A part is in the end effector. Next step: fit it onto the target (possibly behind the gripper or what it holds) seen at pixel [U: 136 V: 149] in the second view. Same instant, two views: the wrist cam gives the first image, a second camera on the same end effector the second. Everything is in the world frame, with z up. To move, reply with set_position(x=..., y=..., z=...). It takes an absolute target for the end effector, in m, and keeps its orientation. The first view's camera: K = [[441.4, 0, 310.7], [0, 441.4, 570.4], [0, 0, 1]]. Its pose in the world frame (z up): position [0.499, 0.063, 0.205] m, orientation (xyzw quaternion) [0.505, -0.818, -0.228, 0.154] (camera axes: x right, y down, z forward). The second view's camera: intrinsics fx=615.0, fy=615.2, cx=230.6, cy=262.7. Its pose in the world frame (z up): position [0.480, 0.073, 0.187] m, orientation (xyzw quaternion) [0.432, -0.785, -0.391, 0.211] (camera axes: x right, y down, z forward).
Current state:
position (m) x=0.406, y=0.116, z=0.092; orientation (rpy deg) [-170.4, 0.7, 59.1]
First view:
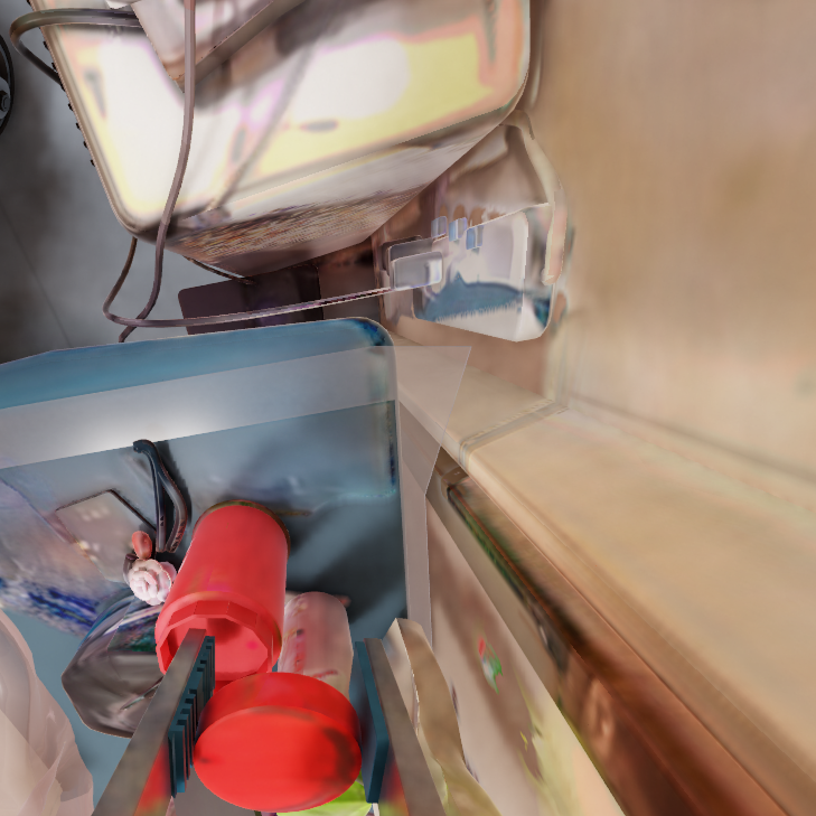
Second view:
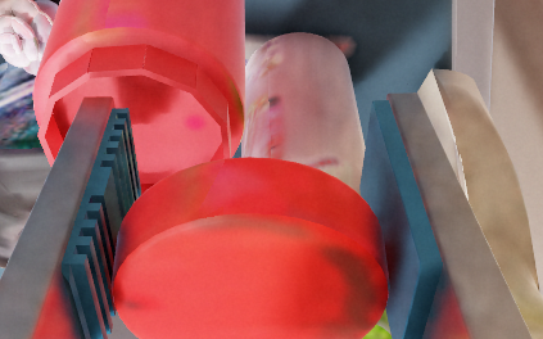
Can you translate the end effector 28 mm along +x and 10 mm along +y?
set_position(x=0.434, y=0.126, z=0.092)
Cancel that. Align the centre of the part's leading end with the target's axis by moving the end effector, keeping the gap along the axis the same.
set_position(x=0.416, y=0.138, z=0.092)
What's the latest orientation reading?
[-170.4, 0.7, 59.1]
